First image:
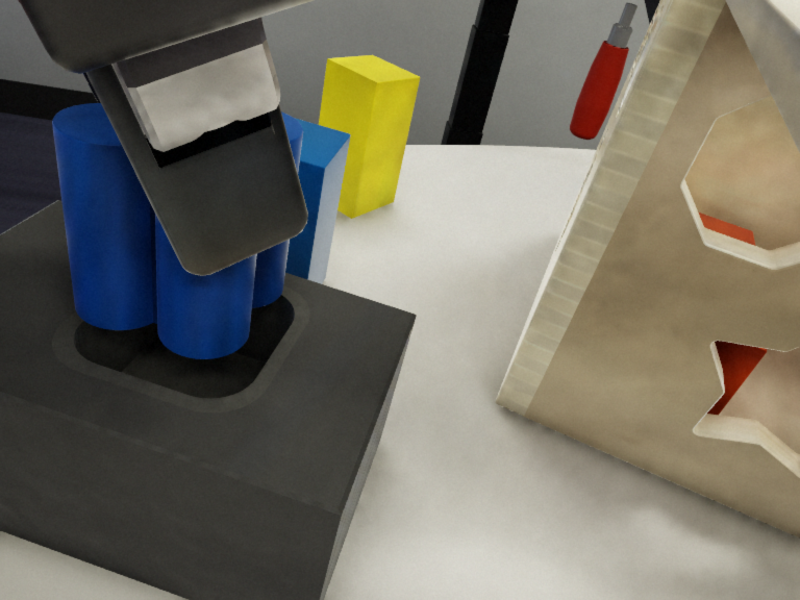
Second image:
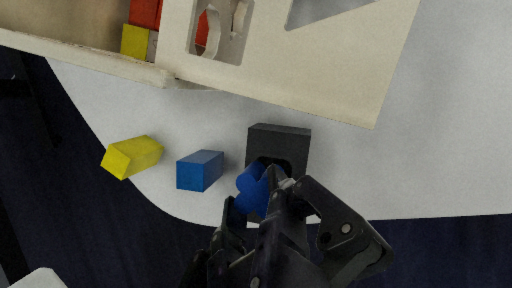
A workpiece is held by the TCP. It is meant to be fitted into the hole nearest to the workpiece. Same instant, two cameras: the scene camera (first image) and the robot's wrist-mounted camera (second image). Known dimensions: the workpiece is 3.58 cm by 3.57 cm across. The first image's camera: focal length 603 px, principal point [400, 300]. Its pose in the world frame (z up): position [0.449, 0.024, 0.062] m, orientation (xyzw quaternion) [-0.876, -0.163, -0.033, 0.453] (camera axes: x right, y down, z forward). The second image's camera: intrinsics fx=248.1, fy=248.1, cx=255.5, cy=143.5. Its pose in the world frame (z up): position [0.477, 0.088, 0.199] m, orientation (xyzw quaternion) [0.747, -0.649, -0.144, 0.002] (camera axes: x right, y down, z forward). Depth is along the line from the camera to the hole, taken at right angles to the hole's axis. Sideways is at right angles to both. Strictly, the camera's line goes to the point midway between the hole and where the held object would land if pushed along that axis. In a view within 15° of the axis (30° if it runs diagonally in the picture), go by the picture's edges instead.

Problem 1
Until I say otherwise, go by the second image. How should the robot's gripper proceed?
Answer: Shift the workpiece 3.7 mm right and 6.1 mm closer to the camera. Then slide it straight in.
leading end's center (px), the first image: [186, 294]
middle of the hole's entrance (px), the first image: [192, 322]
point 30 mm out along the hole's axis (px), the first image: [193, 197]
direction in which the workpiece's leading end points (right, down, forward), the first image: [-0.21, 0.79, 0.58]
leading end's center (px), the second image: [264, 180]
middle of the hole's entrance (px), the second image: [271, 176]
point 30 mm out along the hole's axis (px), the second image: [265, 187]
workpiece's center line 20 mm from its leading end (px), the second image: [260, 188]
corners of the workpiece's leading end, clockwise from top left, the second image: [248, 159], [285, 165], [281, 201], [245, 194]
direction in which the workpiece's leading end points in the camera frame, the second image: [0.22, -0.18, 0.96]
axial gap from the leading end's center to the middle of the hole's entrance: 2.1 mm
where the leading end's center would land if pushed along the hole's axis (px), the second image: [265, 179]
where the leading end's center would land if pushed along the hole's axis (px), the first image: [186, 301]
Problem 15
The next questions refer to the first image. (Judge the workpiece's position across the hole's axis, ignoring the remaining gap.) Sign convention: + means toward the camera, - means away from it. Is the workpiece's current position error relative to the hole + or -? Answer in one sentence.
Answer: The error is -.
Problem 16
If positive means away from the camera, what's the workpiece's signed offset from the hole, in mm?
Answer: +7.0 mm
